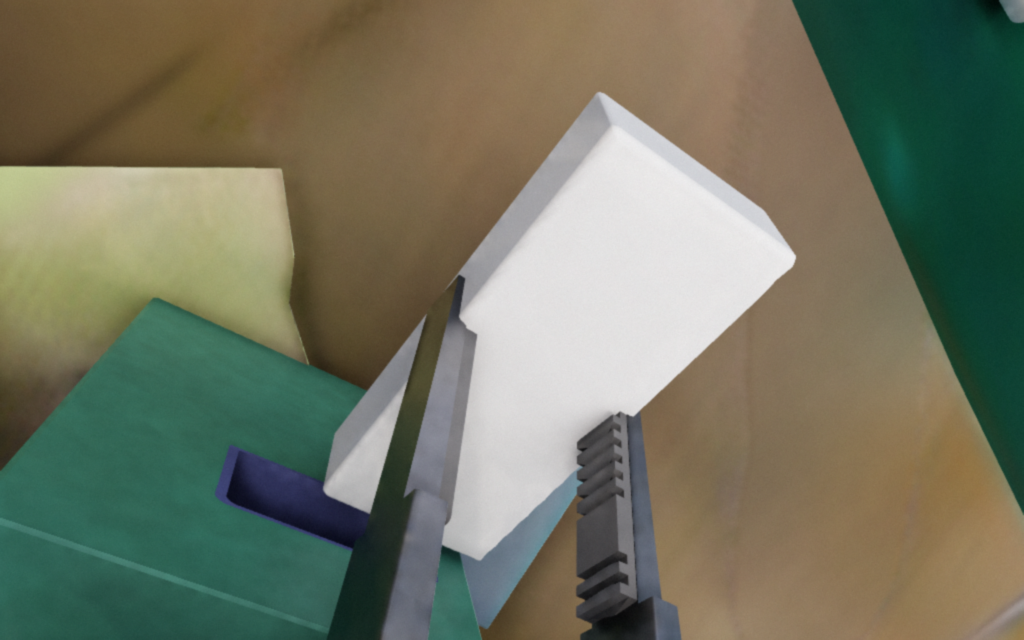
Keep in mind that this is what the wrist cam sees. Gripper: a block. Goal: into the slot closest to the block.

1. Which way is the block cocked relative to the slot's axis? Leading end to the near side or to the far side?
far side
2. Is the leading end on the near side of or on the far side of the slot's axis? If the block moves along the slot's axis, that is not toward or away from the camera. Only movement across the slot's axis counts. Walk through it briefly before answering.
Leading end at (405, 501), slot at (332, 512)
Gap along the axis ≈ 5.8 mm
Pushed straight in, it lands at (394, 520)
Its miss has a component of 24.0 px to the far side
Scale that way ≈ 1.94 px/mm
Offset = 24.0 / 1.94 = 12.4 mm
So: far side
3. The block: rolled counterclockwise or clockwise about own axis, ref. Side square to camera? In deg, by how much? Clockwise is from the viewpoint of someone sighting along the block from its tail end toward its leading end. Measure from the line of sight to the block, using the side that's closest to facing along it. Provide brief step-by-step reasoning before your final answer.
Across its leading end, its midline runs from (325, 466) to (479, 532)
Square to the camera, that would run from (340, 441) to (471, 561)
So it's rolled about 27° counterclockwise
So: 27° counterclockwise
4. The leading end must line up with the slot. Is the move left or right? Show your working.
Leading end at (405, 501), slot at (332, 512)
Gap along the axis ≈ 5.8 mm
Pushed straight in, it lands at (394, 520)
Its miss has a component of 56.7 px right
Scale that way ≈ 4.16 px/mm
Offset = 56.7 / 4.16 = 13.6 mm
So: left
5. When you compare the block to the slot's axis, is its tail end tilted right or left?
right
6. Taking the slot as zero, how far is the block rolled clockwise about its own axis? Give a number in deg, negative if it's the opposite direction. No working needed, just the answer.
-1
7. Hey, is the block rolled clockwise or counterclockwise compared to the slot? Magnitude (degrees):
1° counterclockwise
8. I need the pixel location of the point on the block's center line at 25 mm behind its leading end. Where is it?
(460, 438)
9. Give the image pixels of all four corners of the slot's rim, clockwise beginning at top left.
(239, 450), (419, 522), (429, 577), (225, 500)
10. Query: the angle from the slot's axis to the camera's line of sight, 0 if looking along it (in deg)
63
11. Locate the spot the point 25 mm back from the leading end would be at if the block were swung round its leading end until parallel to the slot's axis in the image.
(455, 417)
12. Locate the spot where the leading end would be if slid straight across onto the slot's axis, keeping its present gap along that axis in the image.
(344, 492)
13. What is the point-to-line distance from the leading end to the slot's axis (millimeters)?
18.4
